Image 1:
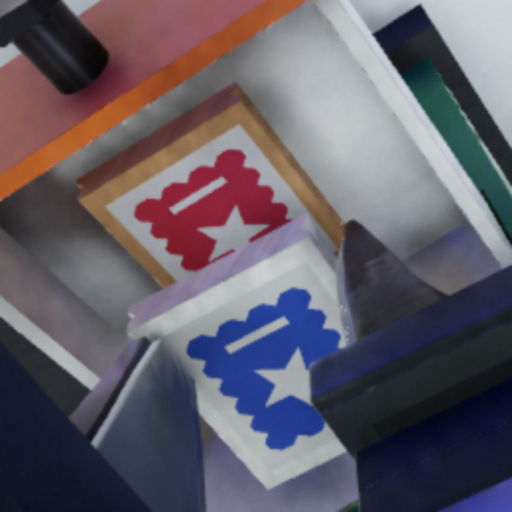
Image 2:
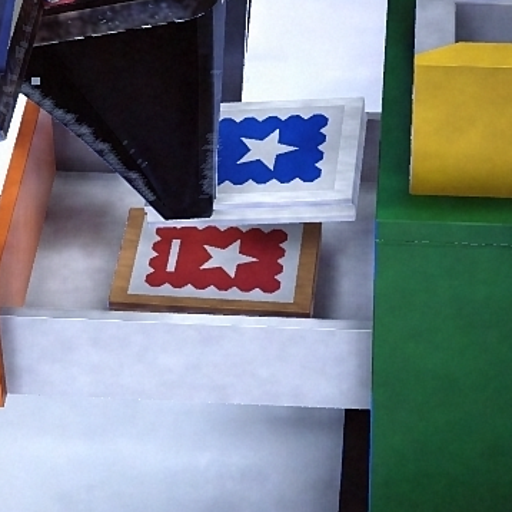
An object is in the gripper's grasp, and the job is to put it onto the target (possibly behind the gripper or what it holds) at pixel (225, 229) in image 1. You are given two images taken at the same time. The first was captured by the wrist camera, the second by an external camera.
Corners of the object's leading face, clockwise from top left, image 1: (127, 306), (305, 212), (427, 384), (265, 464)
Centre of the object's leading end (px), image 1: (284, 347)

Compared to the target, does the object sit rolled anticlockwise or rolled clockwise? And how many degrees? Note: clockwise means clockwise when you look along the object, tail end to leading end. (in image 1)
0°

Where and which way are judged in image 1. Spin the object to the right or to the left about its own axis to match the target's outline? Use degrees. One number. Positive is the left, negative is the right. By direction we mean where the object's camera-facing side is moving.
0
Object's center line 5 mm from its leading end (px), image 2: (256, 153)
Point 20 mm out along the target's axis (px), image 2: (214, 182)
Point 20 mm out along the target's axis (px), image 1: (246, 309)

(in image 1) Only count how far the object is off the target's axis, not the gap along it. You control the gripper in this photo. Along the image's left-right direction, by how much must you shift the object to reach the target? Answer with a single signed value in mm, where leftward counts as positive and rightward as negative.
+4.2 mm

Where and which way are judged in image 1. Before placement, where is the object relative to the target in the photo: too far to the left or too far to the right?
It's too far to the right.
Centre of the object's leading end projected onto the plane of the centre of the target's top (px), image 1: (258, 258)
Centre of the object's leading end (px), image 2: (259, 172)

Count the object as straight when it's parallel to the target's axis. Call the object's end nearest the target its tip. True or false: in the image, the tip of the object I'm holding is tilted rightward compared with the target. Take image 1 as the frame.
True
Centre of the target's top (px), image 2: (217, 258)
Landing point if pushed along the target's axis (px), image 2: (261, 257)

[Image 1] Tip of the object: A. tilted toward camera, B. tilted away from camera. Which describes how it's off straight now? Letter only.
B

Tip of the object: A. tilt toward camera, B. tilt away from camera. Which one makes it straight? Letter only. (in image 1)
A

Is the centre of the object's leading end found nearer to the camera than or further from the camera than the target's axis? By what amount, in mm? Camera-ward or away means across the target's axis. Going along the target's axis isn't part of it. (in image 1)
Further, 8.3 mm

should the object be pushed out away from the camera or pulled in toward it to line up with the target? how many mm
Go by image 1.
pulled in toward the camera, 8.3 mm
